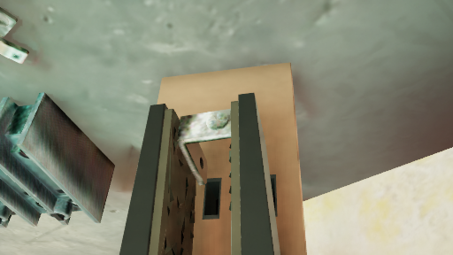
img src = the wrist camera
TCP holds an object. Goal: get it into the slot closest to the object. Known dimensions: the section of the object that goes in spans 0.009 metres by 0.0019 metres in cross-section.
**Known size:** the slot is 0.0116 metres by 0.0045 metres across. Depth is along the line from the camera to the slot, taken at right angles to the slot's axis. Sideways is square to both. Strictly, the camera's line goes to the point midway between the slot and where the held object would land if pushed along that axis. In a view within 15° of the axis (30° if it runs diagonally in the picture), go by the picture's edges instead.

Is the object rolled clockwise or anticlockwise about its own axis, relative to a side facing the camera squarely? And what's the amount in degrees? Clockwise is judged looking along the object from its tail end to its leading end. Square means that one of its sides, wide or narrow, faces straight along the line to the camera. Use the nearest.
24° clockwise
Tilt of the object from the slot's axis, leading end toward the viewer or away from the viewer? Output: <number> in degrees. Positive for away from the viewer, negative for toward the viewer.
-7
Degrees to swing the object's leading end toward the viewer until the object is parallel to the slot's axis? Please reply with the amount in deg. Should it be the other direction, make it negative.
-7
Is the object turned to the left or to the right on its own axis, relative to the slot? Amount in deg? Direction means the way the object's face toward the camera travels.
3° right
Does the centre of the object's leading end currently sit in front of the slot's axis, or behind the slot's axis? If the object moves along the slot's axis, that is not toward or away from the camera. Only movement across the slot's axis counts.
behind
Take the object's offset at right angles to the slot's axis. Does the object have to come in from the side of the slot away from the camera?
Yes
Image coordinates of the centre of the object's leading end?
[204, 175]
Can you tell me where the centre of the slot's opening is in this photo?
[212, 197]
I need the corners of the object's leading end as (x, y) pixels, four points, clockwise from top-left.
[202, 164], [207, 163], [206, 187], [200, 188]
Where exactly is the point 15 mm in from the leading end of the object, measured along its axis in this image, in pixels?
[189, 144]
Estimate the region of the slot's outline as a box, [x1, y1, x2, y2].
[204, 181, 220, 215]
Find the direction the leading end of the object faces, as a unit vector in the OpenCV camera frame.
[0.23, 0.67, 0.71]
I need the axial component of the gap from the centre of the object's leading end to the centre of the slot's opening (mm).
9.9
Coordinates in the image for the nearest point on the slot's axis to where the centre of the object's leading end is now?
[204, 184]
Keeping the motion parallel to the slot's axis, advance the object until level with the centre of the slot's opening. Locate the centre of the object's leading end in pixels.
[211, 189]
